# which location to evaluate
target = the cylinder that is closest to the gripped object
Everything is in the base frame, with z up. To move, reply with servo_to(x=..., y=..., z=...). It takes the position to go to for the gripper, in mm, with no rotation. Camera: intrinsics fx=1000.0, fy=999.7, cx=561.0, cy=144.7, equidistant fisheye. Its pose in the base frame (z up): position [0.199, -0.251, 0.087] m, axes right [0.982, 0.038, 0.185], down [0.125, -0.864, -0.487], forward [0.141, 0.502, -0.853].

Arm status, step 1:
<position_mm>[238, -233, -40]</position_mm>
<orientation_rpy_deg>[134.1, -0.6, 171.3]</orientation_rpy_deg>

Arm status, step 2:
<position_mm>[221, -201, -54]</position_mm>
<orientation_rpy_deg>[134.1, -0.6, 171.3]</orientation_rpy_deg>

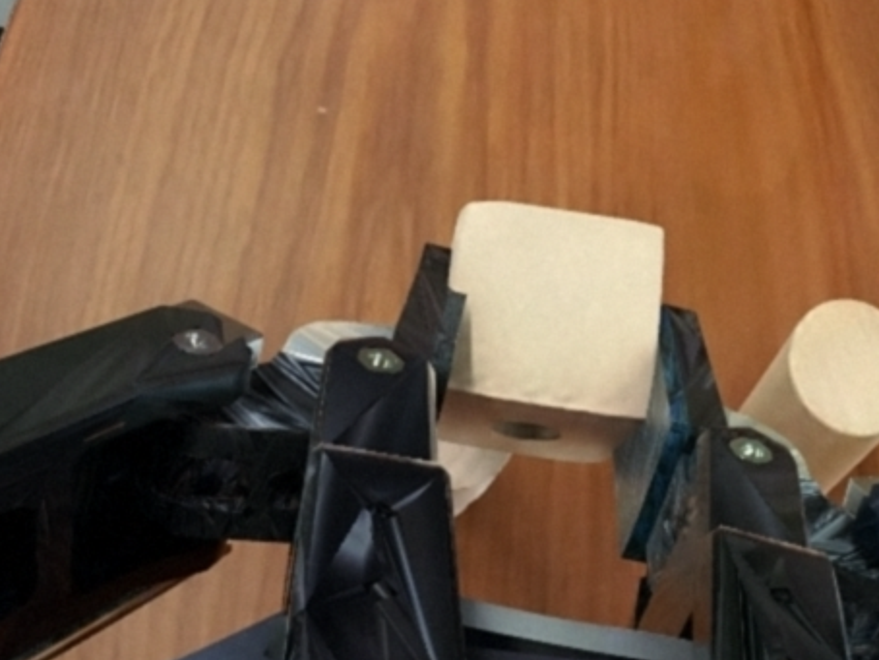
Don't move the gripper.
servo_to(x=221, y=-201, z=-54)

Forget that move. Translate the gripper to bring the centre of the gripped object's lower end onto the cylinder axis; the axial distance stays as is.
servo_to(x=212, y=-202, z=-54)

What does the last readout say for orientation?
[134.1, -0.6, 171.3]

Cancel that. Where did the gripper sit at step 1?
[238, -233, -40]
